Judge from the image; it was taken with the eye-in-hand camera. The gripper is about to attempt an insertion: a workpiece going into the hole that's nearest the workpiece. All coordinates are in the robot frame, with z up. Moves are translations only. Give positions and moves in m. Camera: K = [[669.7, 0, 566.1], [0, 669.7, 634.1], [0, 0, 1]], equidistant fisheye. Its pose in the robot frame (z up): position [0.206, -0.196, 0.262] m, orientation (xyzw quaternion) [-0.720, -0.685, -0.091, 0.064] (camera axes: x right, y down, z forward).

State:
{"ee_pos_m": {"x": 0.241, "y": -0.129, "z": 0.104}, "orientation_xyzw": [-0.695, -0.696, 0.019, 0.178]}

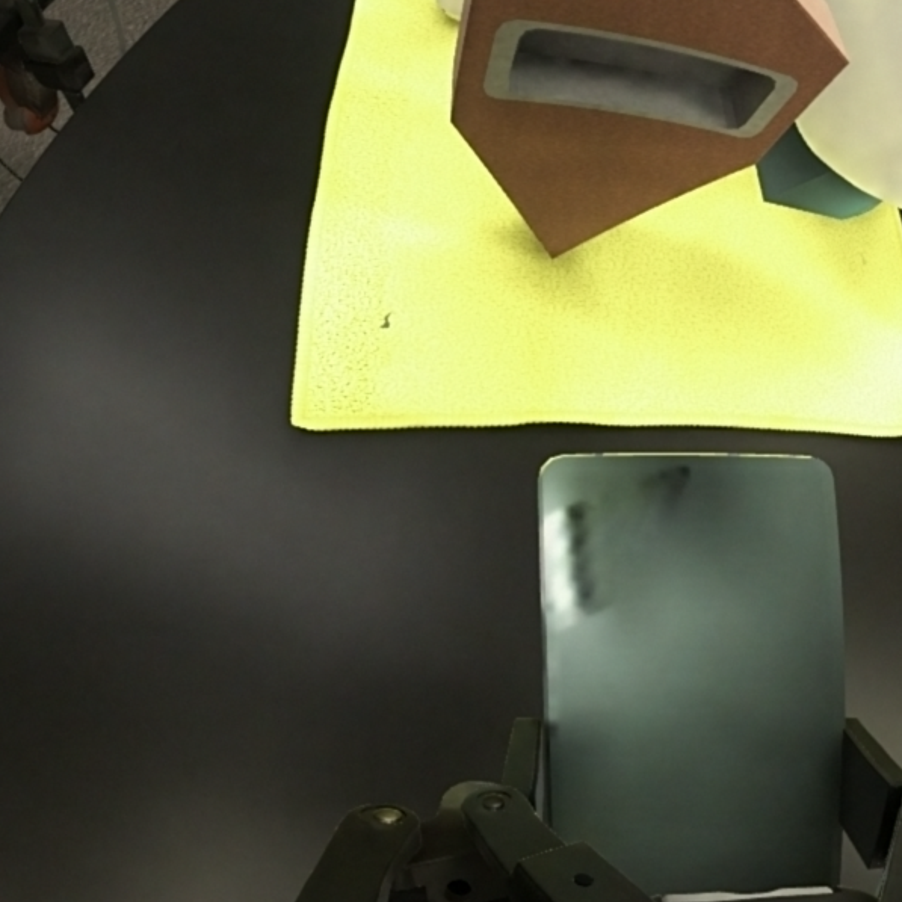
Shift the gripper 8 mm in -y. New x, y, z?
{"x": 0.241, "y": -0.137, "z": 0.104}
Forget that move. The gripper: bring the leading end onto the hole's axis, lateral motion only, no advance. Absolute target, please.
{"x": 0.241, "y": -0.134, "z": 0.116}
